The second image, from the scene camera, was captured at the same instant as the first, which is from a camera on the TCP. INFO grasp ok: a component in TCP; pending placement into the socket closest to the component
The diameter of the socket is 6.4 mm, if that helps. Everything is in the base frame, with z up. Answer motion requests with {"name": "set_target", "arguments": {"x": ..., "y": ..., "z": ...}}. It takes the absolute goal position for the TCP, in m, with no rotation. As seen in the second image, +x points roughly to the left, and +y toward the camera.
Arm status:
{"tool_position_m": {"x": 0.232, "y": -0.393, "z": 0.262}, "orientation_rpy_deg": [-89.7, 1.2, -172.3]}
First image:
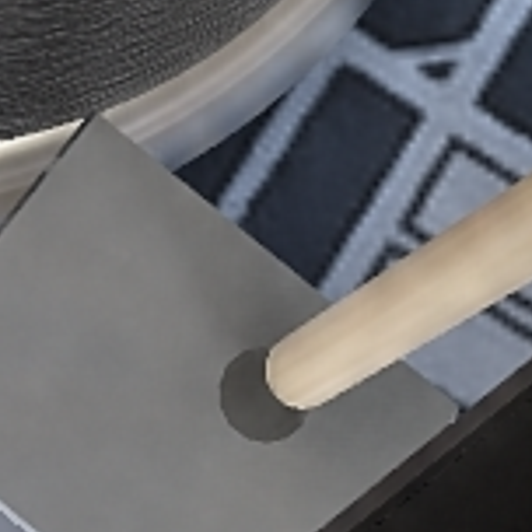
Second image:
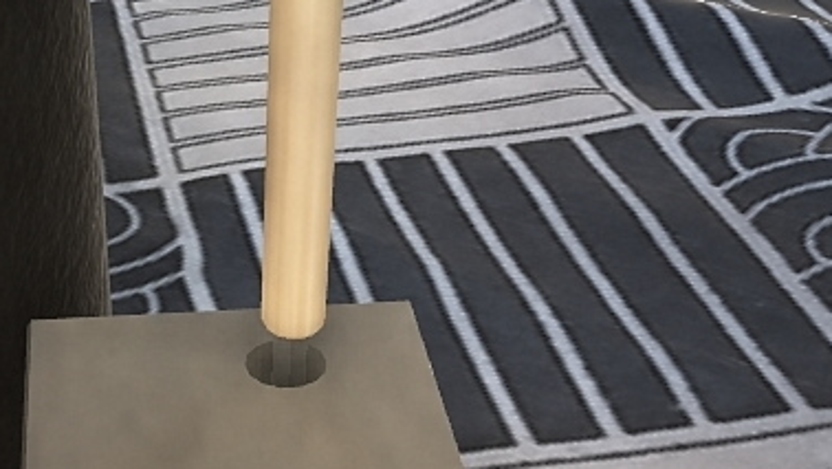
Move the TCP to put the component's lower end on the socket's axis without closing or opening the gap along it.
{"name": "set_target", "arguments": {"x": 0.233, "y": -0.391, "z": 0.262}}
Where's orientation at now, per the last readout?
[-89.7, 1.2, -172.3]
